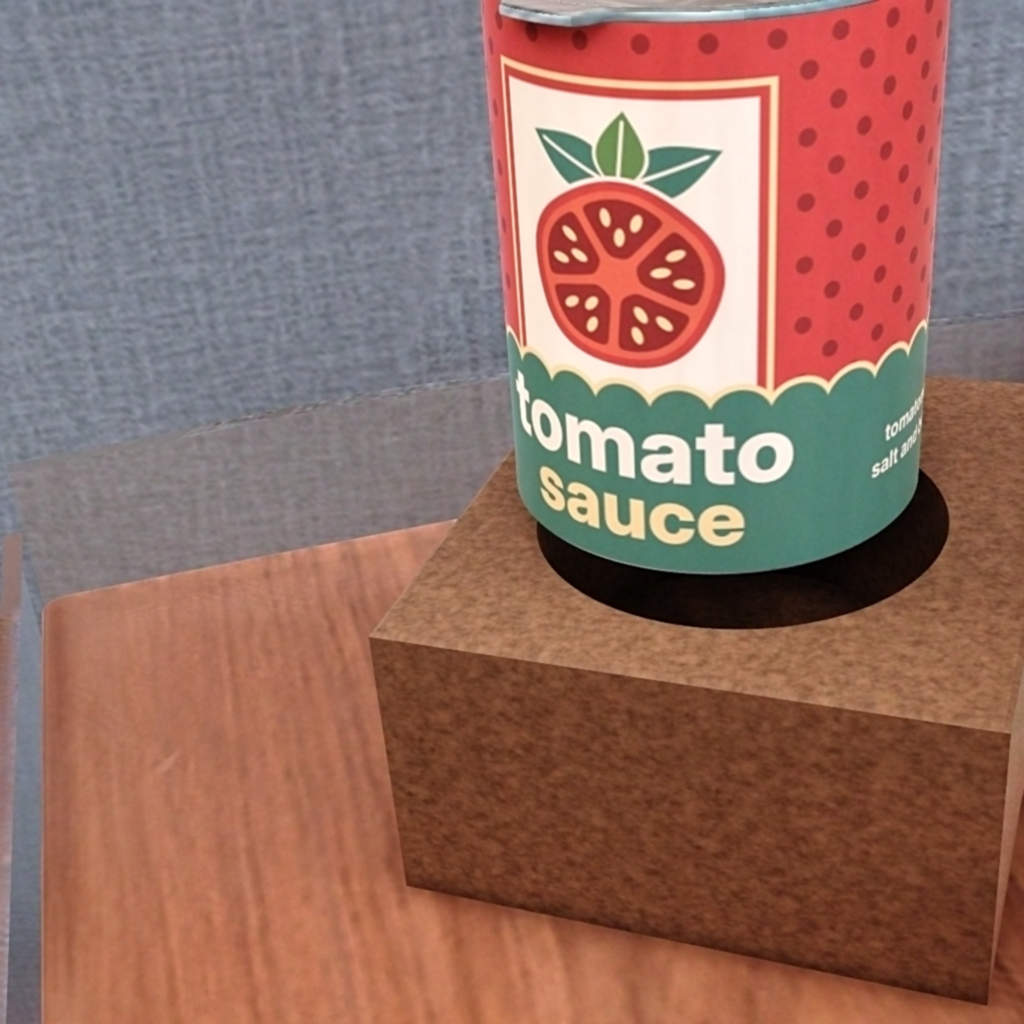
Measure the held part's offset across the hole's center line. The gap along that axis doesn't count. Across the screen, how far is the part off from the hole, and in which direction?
3.8 mm to the left
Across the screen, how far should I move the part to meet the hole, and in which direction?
3.8 mm to the right
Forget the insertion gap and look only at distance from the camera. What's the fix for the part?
Move it toward the camera.
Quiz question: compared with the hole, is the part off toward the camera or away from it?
Away from it
